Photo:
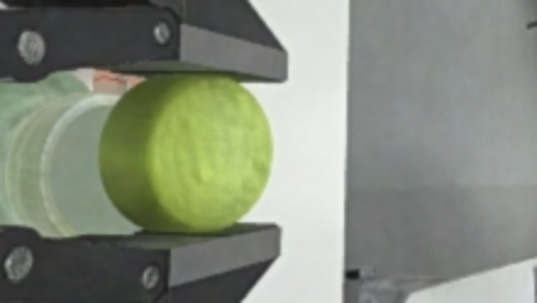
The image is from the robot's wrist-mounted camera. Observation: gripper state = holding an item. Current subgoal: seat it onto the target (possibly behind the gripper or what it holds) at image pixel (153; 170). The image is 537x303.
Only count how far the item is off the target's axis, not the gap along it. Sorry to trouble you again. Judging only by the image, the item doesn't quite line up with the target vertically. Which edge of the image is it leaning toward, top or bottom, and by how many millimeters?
Top, 3 mm
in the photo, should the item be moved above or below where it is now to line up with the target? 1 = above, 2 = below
2
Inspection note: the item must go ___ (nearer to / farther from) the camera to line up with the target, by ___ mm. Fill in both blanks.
Nearer to, 2 mm
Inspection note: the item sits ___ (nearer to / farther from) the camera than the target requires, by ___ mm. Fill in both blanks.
Farther from, 2 mm
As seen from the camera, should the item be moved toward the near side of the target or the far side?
near
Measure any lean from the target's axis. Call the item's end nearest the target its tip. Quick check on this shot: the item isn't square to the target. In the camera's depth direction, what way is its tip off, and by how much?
Away from the camera, 10°
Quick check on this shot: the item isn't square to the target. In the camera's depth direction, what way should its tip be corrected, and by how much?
Toward the camera, 10°
